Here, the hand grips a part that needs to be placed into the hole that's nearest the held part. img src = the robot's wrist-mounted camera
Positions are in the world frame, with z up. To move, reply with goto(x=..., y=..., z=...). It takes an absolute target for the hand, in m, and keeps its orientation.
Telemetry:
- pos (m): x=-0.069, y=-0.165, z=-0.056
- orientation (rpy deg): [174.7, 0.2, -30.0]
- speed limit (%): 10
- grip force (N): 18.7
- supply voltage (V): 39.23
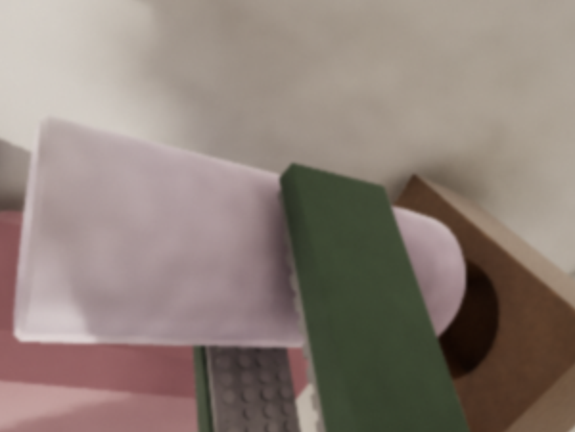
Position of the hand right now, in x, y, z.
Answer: x=-0.069, y=-0.165, z=-0.056
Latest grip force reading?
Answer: 18.7 N
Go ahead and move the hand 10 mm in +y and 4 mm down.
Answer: goto(x=-0.069, y=-0.155, z=-0.060)
